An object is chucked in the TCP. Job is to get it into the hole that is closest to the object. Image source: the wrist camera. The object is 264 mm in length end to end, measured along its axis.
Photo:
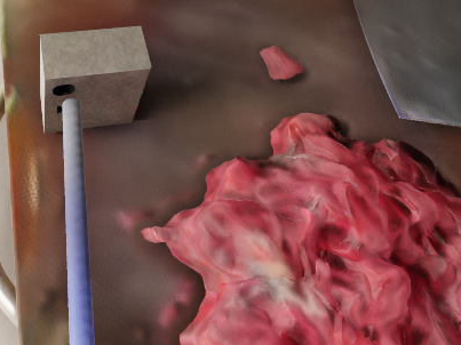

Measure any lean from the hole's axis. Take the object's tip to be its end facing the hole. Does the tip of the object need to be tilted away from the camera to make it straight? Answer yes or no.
no

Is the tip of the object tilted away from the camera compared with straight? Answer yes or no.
yes

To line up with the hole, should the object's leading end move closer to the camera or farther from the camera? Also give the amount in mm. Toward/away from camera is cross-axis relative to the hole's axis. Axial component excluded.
1.7 mm farther
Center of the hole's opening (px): (63, 90)
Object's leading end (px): (71, 102)
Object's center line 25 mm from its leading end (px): (74, 164)
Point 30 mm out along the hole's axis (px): (73, 166)
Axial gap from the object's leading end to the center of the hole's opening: 6.3 mm
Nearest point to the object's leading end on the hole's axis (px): (65, 104)
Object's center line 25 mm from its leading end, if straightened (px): (80, 167)
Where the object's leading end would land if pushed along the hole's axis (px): (69, 87)
